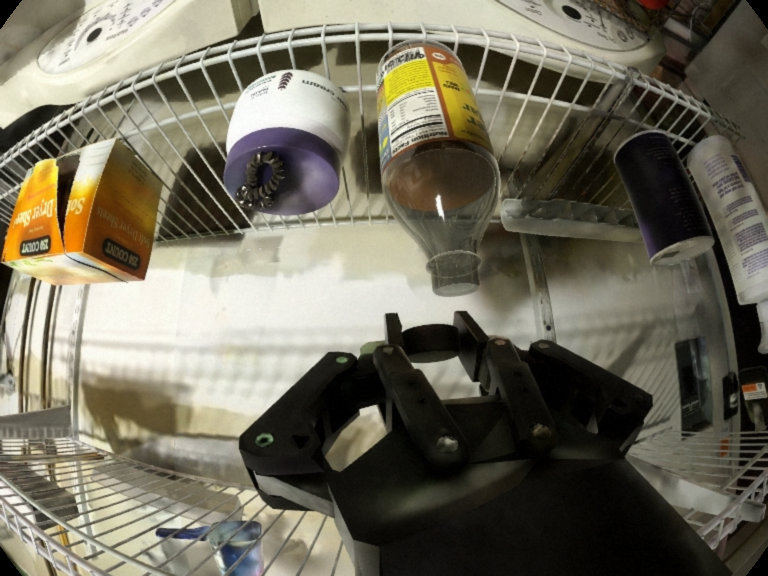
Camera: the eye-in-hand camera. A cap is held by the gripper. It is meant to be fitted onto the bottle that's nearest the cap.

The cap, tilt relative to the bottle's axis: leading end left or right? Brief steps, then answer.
Leading end at (429,333)
10 mm back along its center line: (431,352)
If it were straight, that would be at (430,352)
The difference has a component of 0.8 px right
At about 1.98 px/mm, that's 0.8 / 1.98 = 0.4 mm
Its tail end leans asin(0.4 / 10) = 2° that way, so its leading end points left
Answer: Left
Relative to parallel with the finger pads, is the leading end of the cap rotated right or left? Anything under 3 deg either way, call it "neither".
neither
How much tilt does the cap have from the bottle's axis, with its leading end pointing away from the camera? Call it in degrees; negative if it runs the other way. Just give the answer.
7
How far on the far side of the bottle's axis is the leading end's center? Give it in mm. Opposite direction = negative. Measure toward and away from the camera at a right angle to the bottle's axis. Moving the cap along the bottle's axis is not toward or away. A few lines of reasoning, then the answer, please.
Leading end at (429,333), bottle at (456,290)
Gap along the axis ≈ 19.1 mm
Pushed straight on, it lands at (426,297)
Its miss has a component of 3.8 px away from the camera
Scale that way ≈ 0.55 px/mm
Offset = 3.8 / 0.55 = 6.9 mm
Answer: 6.9
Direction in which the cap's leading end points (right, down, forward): [-0.05, -0.90, 0.43]
